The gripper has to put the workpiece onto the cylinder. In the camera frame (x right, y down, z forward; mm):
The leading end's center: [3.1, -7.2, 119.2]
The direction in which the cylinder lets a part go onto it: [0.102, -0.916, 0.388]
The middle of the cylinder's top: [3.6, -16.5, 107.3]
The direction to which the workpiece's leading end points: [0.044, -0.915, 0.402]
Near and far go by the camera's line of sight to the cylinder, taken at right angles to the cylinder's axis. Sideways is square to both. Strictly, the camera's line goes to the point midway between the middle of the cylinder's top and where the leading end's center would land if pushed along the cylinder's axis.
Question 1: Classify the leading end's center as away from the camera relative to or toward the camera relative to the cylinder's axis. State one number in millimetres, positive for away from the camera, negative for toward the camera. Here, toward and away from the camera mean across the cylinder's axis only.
+14.6

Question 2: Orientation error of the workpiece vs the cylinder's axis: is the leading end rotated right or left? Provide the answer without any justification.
Left

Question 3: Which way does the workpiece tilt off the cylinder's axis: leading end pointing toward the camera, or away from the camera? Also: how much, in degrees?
1° away
